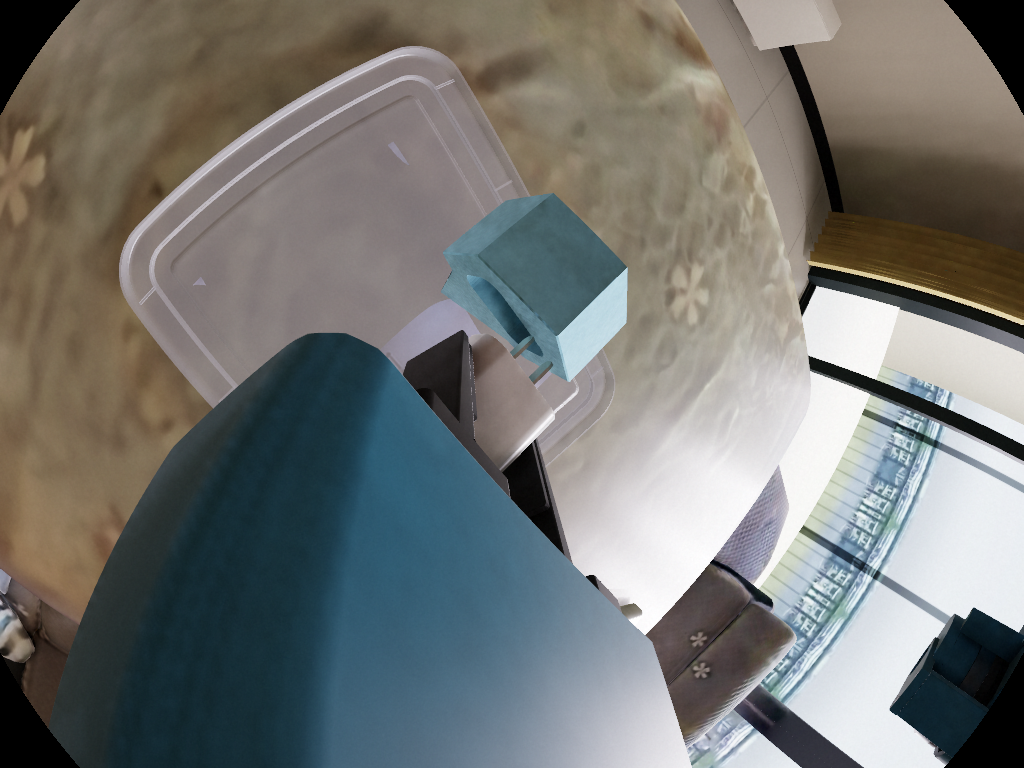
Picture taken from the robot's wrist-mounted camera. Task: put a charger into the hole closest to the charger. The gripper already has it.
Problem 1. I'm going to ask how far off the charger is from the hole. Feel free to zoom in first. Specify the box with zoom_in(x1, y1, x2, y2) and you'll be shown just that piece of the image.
zoom_in(410, 240, 670, 500)
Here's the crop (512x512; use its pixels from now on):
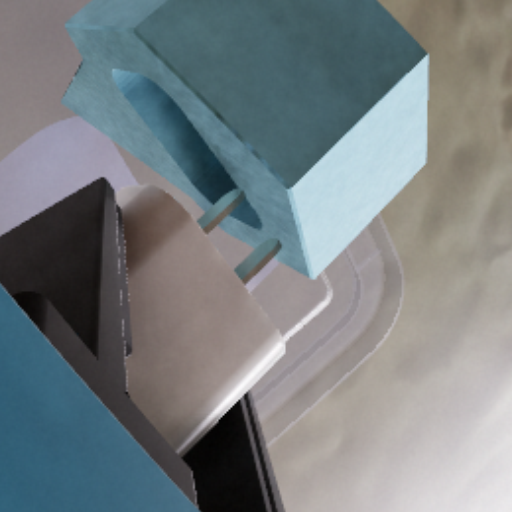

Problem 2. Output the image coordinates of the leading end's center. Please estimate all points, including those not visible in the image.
(259, 215)

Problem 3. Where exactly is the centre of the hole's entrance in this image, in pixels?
(186, 149)

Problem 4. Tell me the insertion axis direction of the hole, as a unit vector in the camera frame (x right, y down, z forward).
[0.71, -0.70, 0.13]

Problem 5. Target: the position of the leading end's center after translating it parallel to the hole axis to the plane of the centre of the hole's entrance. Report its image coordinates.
(264, 211)

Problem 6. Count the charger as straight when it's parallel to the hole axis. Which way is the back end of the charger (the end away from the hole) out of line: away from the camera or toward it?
Toward it

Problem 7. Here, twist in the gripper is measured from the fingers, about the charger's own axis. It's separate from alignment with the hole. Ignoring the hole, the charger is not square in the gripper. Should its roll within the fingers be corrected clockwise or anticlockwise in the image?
Clockwise

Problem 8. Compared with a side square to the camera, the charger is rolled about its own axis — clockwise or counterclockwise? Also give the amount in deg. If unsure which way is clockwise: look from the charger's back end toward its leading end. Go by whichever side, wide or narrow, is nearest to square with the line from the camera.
clockwise, 21°

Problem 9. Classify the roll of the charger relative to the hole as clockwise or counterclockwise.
counterclockwise

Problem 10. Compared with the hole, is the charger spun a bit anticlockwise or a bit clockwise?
anticlockwise

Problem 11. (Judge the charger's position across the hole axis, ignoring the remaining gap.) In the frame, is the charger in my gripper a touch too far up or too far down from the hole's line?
down

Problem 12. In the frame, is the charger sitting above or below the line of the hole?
Below

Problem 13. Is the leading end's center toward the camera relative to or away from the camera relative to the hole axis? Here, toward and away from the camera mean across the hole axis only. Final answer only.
toward
